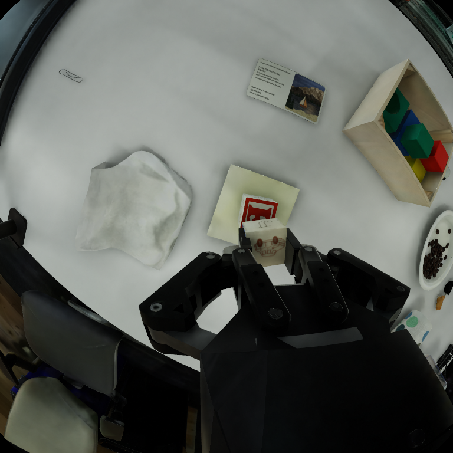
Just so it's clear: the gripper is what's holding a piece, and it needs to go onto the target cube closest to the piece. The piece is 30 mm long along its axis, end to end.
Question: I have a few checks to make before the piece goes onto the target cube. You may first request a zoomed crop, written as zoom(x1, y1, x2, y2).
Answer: zoom(210, 180, 330, 300)
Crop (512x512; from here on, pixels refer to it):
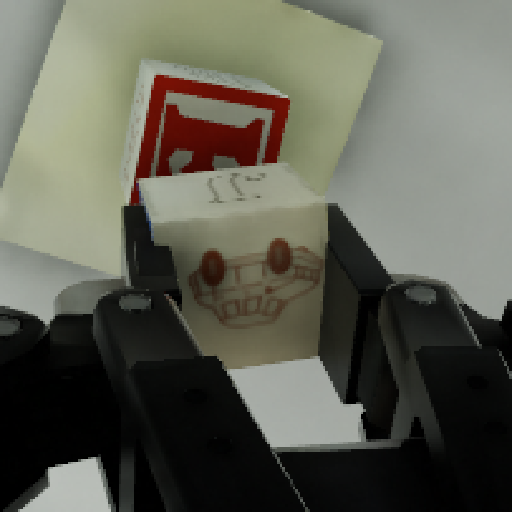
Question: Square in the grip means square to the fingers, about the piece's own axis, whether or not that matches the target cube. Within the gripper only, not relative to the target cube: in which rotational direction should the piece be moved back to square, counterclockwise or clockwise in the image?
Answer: Clockwise
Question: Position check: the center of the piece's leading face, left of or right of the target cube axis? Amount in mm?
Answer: right, 0.8 mm
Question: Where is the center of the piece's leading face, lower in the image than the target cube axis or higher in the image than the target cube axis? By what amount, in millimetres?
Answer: lower, 16.0 mm
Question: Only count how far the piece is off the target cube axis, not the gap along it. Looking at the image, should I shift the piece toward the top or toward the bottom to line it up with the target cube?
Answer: Shift it toward the top of the image.
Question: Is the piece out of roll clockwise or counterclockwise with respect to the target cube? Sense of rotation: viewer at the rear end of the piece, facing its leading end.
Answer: counterclockwise
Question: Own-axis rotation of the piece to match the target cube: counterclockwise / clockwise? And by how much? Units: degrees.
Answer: clockwise, 17.0°
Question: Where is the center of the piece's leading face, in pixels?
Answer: (217, 238)
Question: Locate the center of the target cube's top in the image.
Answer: (210, 154)
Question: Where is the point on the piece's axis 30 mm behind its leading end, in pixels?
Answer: (245, 289)
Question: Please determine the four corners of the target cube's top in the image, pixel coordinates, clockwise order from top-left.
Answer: (153, 71), (292, 97), (262, 233), (126, 211)
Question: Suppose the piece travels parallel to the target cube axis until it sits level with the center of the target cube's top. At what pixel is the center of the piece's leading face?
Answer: (211, 229)
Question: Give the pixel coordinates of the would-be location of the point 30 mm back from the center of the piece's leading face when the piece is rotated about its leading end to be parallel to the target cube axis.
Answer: (249, 286)
